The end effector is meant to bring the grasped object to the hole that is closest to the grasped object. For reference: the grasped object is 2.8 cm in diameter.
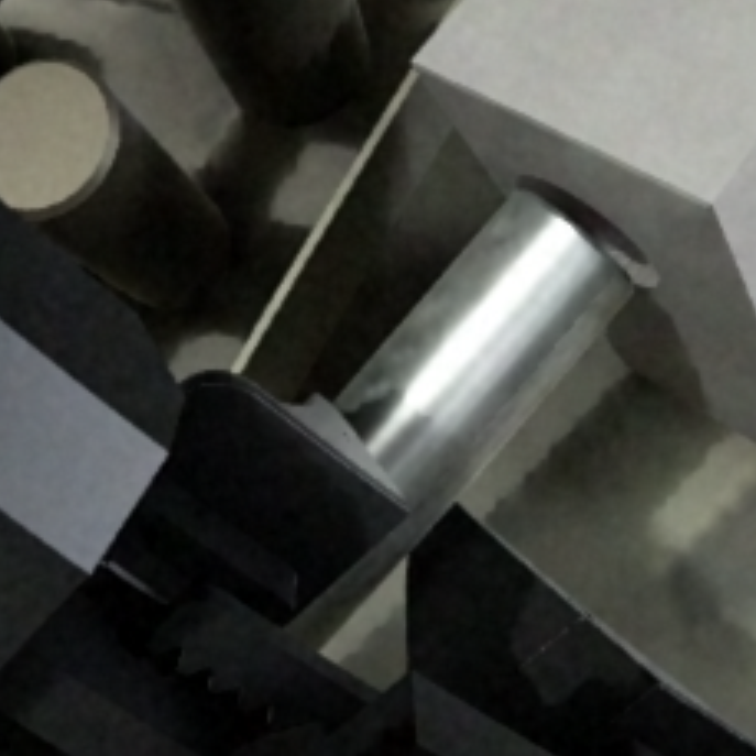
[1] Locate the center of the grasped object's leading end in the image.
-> (578, 236)

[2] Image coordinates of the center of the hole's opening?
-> (586, 232)

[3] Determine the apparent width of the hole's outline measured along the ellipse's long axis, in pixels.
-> 177 px

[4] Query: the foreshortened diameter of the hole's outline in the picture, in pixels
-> 43 px

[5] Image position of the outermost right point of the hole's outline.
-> (656, 285)

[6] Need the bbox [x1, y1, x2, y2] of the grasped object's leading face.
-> [519, 185, 638, 286]

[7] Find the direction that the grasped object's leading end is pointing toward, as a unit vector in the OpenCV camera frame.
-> [0.65, -0.76, 0.08]

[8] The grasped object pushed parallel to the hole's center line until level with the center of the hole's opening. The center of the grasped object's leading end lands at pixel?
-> (586, 226)

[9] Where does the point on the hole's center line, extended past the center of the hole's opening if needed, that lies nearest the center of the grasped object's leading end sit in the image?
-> (578, 242)

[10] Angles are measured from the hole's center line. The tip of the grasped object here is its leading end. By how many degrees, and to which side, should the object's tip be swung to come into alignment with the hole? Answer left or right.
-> 3 degrees, left

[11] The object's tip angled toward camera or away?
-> toward

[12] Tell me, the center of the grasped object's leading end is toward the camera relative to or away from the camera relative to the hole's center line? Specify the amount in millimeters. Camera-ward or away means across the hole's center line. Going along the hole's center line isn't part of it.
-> Hard to tell from this view: probably between 11.0 mm toward and 1.0 mm away. I'd look again from closer, or from another side.
